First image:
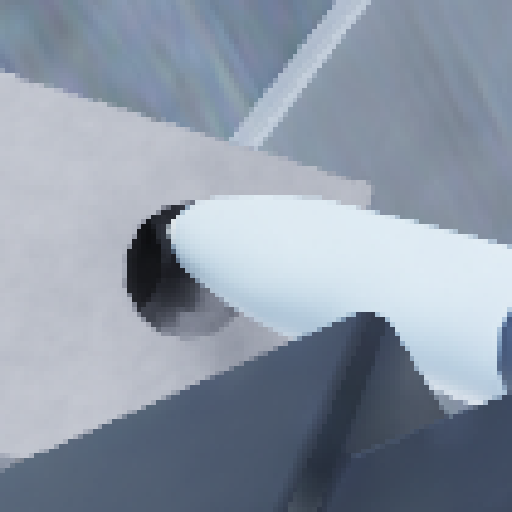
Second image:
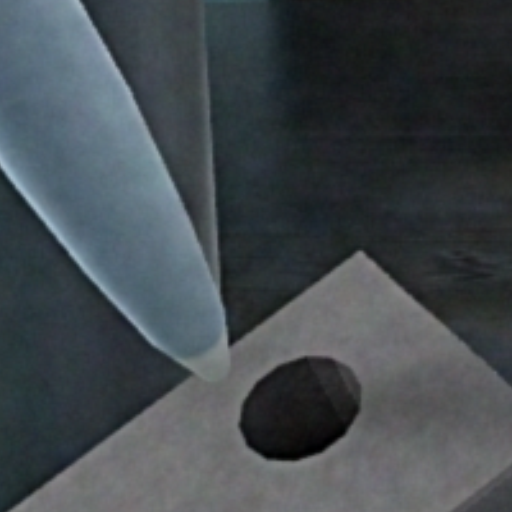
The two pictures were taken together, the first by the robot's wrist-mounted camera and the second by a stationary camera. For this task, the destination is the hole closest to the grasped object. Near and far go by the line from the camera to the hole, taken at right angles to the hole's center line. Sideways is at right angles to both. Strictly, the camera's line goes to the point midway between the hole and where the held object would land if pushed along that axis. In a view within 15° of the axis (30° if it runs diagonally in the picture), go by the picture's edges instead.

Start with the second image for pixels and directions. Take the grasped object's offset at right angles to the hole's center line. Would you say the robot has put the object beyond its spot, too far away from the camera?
Yes
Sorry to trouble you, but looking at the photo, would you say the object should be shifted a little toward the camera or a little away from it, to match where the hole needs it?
toward
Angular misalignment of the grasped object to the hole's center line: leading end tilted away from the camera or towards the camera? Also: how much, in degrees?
away, 4°
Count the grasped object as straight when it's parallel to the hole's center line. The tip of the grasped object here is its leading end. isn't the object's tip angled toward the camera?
no
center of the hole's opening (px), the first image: (189, 271)
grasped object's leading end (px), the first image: (183, 231)
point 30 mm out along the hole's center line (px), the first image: (332, 287)
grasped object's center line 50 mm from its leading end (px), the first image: (429, 303)
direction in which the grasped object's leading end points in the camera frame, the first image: [-0.43, -0.17, 0.89]
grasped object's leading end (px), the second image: (215, 369)
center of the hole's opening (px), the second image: (299, 407)
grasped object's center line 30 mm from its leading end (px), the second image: (69, 132)
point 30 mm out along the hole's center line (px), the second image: (162, 170)
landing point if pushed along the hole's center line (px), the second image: (247, 420)
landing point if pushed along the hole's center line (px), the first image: (150, 228)
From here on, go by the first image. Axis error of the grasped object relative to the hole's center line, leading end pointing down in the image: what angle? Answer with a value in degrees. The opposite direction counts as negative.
-4
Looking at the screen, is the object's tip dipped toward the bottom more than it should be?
No
